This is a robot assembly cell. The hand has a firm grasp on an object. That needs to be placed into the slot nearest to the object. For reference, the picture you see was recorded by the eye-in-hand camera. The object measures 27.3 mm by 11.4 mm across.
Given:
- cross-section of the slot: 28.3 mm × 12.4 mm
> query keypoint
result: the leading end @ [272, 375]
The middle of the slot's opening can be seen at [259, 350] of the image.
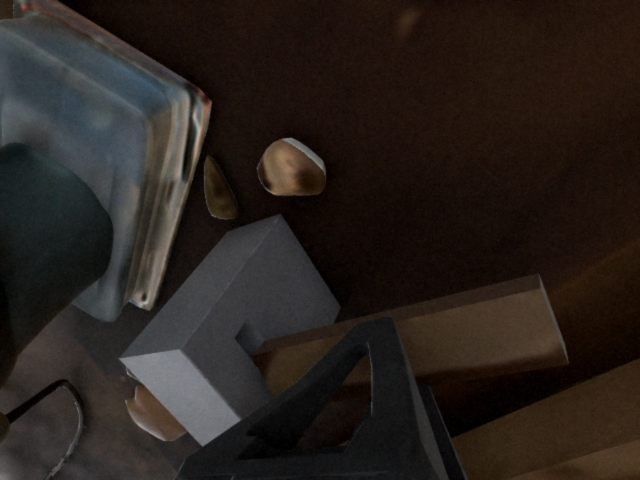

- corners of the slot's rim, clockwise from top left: [247, 317], [281, 361], [270, 383], [234, 338]
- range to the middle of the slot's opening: 21.4 cm
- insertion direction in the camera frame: [-0.80, 0.23, 0.55]
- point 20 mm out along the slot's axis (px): [294, 345]
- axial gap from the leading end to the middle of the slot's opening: 6.1 mm
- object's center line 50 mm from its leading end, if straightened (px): [374, 365]
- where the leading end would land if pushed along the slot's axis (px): [261, 376]
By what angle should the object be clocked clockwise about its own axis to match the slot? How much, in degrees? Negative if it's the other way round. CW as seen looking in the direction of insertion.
-14
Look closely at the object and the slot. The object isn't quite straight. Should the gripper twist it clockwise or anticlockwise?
anticlockwise
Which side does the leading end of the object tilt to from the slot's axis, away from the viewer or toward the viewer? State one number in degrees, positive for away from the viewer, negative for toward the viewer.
-5
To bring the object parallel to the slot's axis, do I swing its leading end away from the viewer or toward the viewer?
away
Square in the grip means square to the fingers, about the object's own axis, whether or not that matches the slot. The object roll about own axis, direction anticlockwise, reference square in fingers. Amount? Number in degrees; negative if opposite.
-12
